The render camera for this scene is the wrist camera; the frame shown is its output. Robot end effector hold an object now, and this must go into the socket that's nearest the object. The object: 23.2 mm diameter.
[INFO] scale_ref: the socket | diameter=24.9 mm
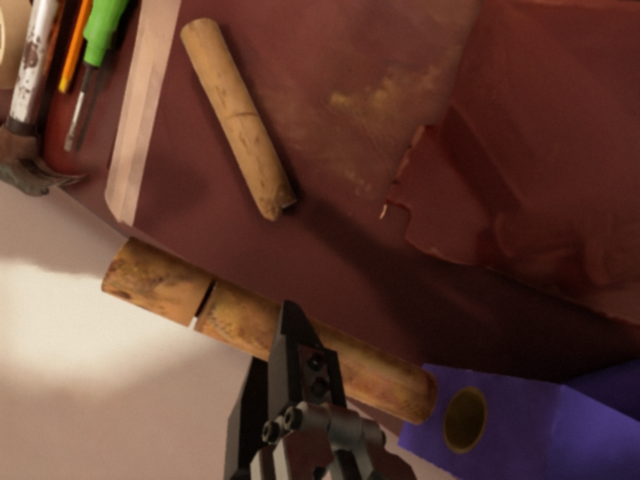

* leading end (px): [423, 398]
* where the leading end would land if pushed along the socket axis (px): [452, 411]
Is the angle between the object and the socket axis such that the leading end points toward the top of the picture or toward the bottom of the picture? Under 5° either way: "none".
none
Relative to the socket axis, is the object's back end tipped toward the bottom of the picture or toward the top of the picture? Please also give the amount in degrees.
down, 0.5°
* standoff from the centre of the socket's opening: 16 mm
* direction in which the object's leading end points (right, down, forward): [0.87, 0.44, 0.21]
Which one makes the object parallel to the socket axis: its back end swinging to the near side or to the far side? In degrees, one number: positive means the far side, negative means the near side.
+0.6
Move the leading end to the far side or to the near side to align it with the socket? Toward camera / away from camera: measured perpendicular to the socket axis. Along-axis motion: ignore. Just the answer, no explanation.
near side
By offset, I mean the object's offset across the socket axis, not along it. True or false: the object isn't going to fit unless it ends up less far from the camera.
True
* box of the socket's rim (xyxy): [445, 390, 484, 449]
